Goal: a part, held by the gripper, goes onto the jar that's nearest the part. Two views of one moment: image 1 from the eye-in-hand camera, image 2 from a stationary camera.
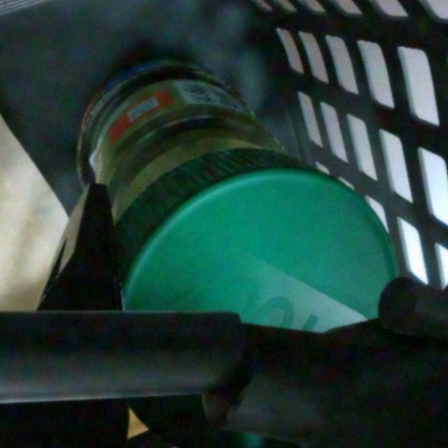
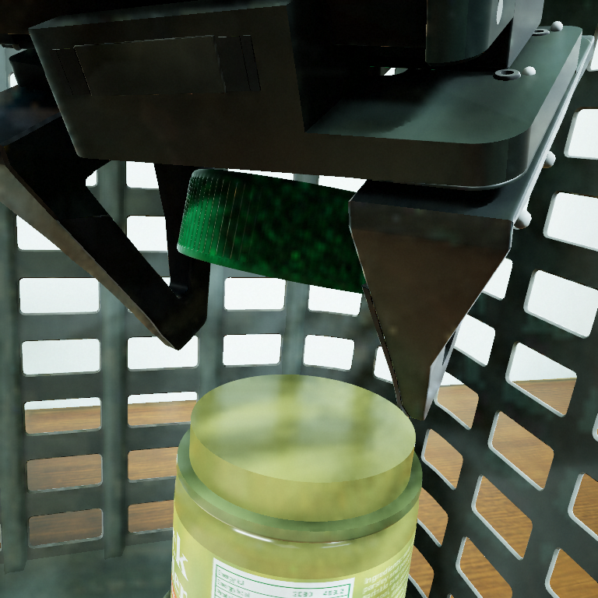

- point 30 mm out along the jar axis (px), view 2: [312, 310]
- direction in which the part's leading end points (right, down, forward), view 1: [-0.35, -0.21, 0.91]
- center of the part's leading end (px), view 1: [237, 286]

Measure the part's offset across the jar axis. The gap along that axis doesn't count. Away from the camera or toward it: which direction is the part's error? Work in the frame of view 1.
Toward the camera.
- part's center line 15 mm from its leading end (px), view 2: [319, 215]
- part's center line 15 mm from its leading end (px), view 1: [260, 311]
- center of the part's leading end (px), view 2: [308, 272]
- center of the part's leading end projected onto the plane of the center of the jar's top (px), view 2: [297, 409]
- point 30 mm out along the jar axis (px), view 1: [235, 284]

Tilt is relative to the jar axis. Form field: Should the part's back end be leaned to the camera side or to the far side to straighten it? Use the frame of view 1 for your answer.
The back end should be leaned 6° to the far side.

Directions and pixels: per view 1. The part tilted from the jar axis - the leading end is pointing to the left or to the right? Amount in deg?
9° left

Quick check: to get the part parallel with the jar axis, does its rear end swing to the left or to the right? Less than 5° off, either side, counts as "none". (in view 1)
left
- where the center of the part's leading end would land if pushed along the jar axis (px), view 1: [208, 219]
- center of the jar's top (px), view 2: [303, 417]
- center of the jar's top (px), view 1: [213, 233]

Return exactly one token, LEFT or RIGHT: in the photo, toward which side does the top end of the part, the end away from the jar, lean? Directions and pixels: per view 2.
RIGHT

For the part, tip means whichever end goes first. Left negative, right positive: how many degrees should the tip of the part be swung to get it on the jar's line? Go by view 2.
6°
